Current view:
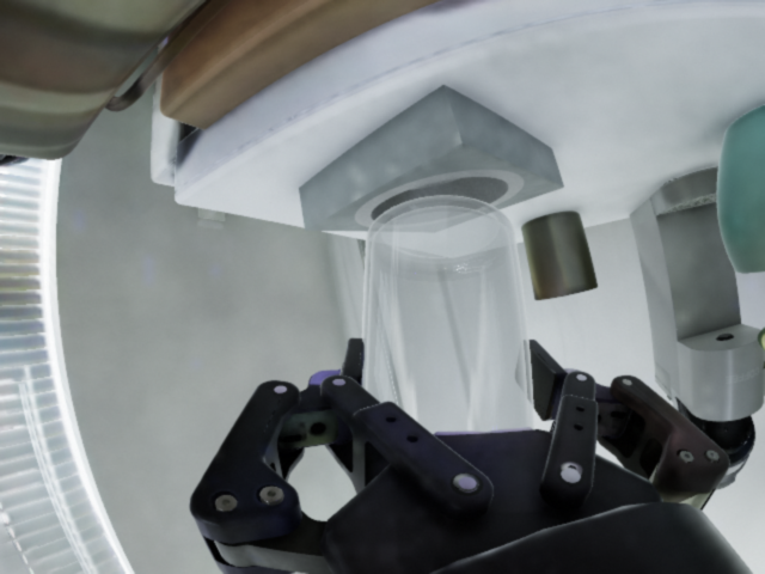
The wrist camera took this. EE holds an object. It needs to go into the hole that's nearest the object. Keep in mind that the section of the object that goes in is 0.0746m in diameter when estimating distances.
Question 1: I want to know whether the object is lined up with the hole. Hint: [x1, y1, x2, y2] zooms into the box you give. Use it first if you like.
[190, 30, 650, 490]
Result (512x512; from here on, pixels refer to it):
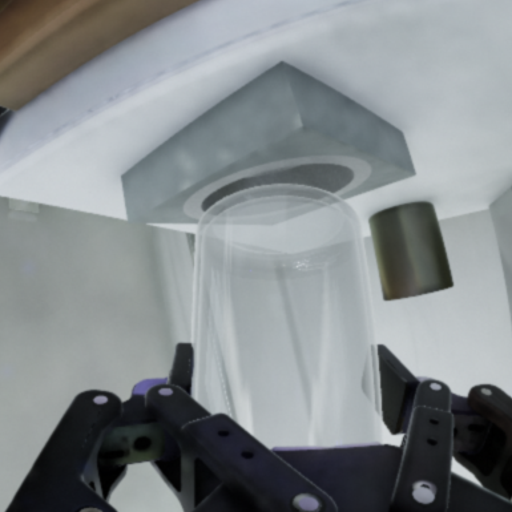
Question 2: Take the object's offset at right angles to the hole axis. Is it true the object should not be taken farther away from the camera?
No
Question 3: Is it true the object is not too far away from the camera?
Yes
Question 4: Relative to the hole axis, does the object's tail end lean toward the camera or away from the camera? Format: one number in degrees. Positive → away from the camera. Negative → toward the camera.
-20
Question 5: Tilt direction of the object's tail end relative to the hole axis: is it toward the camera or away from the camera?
toward
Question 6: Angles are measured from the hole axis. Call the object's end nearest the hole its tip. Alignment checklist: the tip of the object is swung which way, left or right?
right
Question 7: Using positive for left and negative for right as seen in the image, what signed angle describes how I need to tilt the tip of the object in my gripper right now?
8°
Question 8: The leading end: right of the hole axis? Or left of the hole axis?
left
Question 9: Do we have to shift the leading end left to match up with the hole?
no
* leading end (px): (278, 225)
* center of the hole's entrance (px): (278, 193)
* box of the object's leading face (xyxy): [202, 181, 352, 257]
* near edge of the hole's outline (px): (273, 169)
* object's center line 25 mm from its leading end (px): (280, 276)
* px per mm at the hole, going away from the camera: 0.5
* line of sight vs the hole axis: 75°
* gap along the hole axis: 0.0172 m
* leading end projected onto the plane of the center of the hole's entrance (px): (269, 190)
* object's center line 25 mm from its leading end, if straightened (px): (289, 279)
